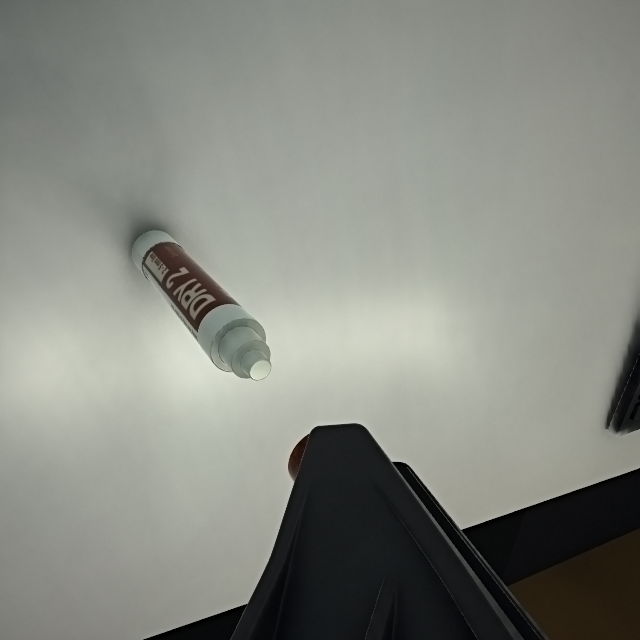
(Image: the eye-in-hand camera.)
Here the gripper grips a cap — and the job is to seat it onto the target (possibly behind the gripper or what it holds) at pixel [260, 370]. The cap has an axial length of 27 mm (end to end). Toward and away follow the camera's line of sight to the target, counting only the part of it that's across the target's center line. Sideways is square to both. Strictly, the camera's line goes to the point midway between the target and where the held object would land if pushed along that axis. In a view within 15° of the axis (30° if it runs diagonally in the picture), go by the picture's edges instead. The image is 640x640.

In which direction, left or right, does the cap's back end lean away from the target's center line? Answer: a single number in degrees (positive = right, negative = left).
-1
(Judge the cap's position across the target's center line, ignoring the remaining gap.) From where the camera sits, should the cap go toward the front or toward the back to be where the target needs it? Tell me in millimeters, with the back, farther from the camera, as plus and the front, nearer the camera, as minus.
-3.1 mm
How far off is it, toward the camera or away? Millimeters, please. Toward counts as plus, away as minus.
-3.1 mm
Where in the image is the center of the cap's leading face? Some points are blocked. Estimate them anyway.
[316, 456]
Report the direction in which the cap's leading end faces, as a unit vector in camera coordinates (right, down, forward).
[-0.49, -0.40, 0.77]
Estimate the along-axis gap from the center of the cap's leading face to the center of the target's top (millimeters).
32.5 mm
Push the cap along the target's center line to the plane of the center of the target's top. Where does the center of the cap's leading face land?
[255, 386]
